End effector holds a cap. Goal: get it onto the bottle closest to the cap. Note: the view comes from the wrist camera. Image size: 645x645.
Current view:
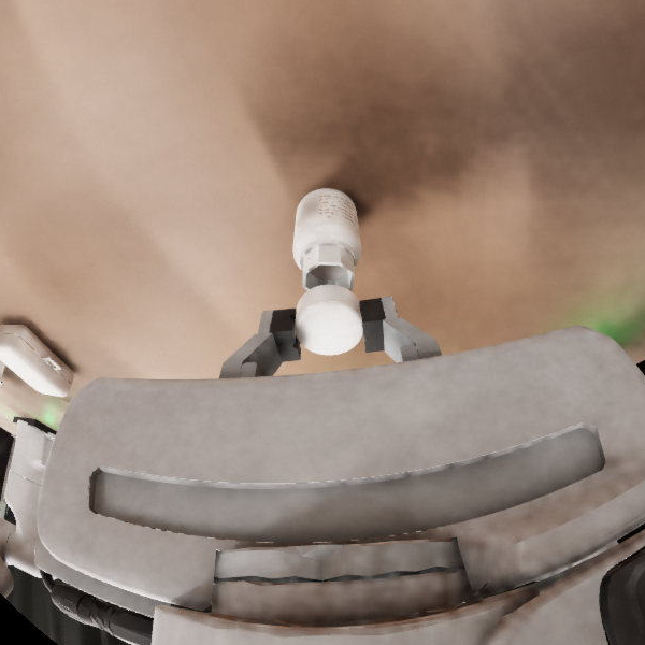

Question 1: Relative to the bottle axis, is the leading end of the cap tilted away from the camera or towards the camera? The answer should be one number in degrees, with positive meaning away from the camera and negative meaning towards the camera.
+15.6

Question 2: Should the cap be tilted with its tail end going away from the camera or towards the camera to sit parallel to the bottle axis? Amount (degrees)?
Away, 15.6 deg

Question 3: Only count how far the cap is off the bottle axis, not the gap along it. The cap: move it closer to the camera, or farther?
Closer
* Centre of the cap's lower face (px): (328, 311)
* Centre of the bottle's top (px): (328, 281)
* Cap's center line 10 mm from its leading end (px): (329, 325)
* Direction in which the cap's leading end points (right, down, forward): [-0.08, -0.44, 0.90]
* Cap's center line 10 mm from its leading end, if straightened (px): (329, 329)
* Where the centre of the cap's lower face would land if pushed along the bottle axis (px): (328, 300)
